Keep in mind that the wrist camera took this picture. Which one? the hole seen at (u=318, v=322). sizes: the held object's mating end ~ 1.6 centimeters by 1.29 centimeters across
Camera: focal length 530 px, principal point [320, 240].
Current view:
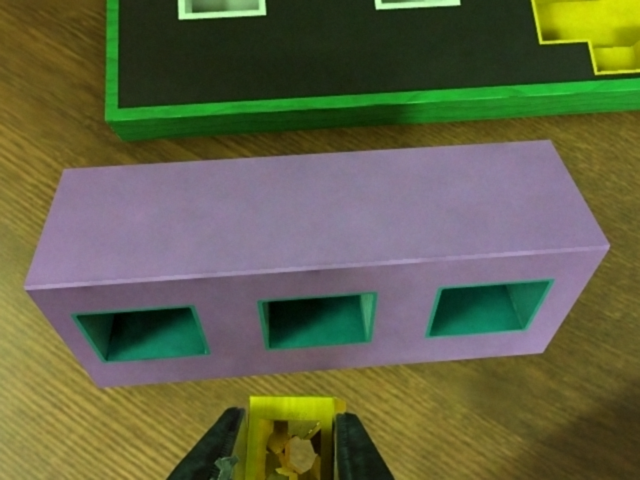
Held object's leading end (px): [299, 397]
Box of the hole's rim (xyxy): [261, 293, 373, 348]
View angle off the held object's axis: 87 deg
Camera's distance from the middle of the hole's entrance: 9.9 cm
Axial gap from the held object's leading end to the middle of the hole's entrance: 8 mm
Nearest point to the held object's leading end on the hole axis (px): [322, 363]
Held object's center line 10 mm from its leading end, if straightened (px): [302, 450]
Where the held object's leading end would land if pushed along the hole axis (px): [297, 358]

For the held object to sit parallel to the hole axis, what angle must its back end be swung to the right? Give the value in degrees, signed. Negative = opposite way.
6

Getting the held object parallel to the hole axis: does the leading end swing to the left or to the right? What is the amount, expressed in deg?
6 deg left

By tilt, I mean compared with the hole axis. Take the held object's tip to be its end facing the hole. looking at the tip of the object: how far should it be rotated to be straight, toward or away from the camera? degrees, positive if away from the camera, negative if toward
+20°

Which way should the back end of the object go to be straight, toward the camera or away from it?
Toward the camera, by 20°.

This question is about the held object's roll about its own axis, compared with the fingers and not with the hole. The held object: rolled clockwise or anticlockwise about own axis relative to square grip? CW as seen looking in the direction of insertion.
Anticlockwise

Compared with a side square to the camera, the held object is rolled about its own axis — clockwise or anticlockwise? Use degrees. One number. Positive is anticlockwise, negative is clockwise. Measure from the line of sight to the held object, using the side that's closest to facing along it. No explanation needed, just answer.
14

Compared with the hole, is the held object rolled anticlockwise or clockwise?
Anticlockwise

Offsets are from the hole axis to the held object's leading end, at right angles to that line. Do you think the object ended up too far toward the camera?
No

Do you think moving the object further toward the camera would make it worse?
No
